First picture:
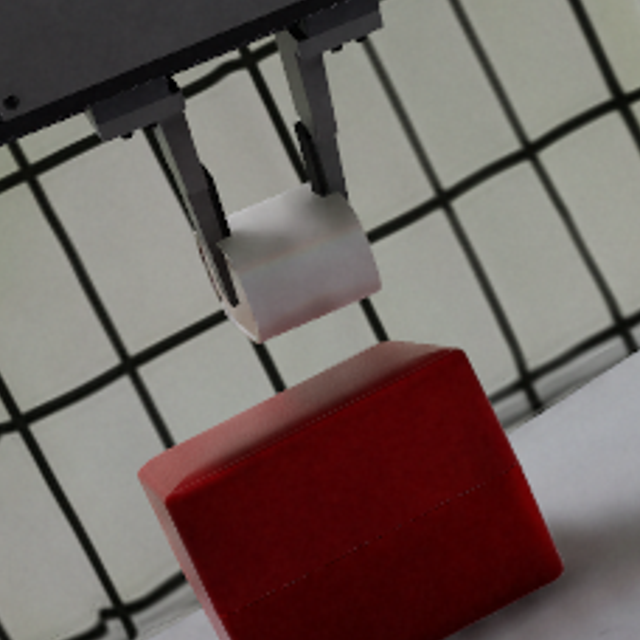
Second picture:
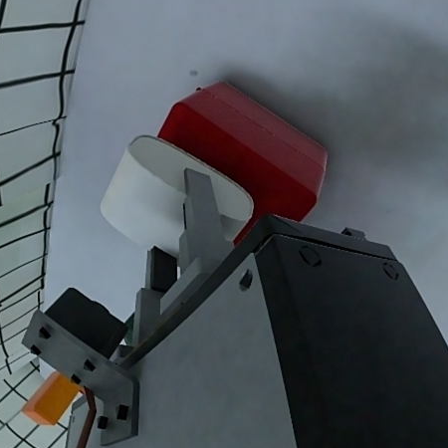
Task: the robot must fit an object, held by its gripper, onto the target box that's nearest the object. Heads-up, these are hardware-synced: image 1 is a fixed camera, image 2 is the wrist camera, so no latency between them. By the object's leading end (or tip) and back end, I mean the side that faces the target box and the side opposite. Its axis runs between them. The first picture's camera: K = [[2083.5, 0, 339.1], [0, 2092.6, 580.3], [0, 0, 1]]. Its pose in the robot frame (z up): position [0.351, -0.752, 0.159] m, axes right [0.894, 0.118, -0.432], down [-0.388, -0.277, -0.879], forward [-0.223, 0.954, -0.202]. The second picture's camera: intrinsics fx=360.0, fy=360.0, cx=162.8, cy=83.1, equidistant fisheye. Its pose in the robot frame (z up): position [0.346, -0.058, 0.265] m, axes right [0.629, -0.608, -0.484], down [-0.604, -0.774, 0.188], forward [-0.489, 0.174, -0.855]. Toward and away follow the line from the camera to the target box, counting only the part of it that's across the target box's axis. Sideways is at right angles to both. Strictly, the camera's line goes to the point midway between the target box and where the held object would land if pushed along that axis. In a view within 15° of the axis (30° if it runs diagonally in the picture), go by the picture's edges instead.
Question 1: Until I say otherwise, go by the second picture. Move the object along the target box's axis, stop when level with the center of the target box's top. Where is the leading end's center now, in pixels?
(200, 173)
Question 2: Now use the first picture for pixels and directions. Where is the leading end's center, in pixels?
(304, 310)
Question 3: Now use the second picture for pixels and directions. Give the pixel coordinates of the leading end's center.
(184, 189)
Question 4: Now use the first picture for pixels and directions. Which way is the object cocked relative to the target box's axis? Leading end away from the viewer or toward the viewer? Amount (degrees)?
Away, 9°
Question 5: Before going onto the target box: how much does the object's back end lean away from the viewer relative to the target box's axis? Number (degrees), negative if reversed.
-9
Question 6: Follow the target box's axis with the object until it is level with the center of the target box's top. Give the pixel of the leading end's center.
(334, 372)
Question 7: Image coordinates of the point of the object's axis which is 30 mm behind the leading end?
(272, 225)
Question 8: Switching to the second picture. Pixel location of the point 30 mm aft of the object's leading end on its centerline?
(167, 218)
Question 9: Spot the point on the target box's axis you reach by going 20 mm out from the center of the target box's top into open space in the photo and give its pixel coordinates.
(191, 225)
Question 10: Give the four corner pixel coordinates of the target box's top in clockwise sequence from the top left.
(177, 119), (299, 204), (226, 283), (128, 209)
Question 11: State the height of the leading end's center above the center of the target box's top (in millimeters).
22.5 mm
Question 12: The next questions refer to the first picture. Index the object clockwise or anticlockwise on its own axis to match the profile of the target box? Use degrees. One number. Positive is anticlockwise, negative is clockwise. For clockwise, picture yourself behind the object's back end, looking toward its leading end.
0
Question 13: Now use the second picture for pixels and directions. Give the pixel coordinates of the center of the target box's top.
(204, 210)
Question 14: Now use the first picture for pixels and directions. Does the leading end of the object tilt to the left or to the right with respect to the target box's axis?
Left
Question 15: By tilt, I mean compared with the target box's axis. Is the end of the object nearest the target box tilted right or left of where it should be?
left
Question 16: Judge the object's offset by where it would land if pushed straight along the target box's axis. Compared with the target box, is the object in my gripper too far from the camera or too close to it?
It's too far from the camera.
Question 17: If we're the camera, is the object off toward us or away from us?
away from us
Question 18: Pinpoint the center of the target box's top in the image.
(284, 403)
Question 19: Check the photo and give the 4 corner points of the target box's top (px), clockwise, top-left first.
(154, 453), (374, 341), (431, 348), (181, 476)
